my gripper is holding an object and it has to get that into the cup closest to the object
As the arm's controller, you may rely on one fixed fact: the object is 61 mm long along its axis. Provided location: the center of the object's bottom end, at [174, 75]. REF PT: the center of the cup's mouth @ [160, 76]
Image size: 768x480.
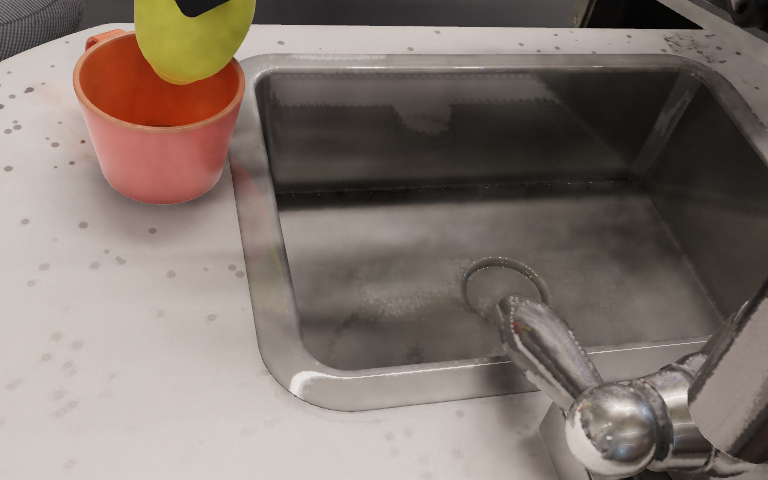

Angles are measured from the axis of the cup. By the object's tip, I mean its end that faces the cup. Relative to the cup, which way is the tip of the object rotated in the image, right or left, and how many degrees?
Left, 12.1 degrees
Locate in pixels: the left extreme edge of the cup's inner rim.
[79, 74]
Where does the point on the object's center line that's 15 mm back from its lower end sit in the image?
[183, 40]
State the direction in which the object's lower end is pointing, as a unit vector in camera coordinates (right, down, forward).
[-0.36, 0.65, 0.67]
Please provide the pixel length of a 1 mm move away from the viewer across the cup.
1.8
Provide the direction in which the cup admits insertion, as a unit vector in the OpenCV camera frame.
[-0.16, 0.68, 0.72]
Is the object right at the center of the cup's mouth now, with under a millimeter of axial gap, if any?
yes
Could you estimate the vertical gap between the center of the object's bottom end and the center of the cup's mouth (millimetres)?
0.6
